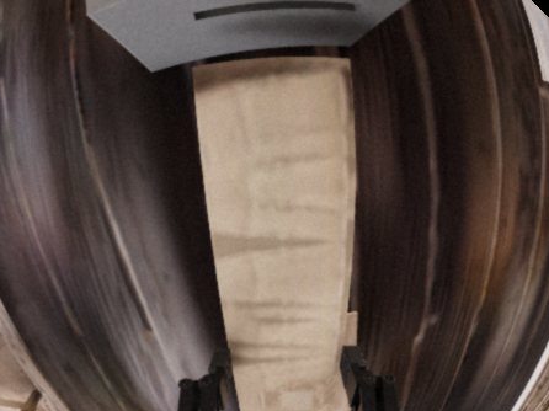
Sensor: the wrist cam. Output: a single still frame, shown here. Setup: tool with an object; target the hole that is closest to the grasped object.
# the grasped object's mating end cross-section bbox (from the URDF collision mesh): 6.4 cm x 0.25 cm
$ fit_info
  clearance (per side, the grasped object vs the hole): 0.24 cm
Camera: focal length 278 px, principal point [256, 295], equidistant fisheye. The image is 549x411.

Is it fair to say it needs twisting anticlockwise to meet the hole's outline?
No
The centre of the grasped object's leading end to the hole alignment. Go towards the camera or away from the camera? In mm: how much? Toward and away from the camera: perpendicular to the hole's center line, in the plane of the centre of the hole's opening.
2.9 mm towards
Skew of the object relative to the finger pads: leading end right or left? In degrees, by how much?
1 deg left
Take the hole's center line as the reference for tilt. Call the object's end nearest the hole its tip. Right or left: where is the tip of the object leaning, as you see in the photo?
right
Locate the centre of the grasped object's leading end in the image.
[270, 58]
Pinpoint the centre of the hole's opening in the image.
[280, 5]
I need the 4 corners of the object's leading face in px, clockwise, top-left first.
[192, 67], [349, 58], [348, 60], [193, 68]
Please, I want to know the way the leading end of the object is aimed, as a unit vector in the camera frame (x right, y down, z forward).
[-0.08, -0.87, -0.48]
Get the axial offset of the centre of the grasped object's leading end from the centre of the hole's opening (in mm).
24.5
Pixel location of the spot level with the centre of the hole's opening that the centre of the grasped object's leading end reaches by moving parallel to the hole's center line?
[260, 11]
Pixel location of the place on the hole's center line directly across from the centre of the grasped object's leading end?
[292, 52]
